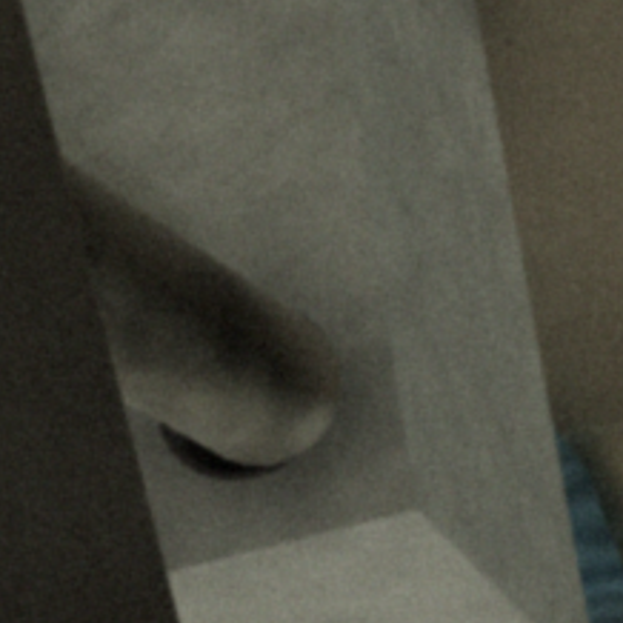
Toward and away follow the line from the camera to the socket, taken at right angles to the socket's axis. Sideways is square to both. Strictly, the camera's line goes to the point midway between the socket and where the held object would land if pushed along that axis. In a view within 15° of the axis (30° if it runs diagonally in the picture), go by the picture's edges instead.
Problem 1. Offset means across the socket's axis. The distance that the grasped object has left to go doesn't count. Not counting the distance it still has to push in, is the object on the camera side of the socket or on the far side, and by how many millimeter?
On the camera side, 5.1 mm.
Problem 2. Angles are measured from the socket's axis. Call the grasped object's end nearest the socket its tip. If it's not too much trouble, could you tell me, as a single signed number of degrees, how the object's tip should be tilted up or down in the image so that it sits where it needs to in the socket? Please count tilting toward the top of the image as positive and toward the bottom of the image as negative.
-7°
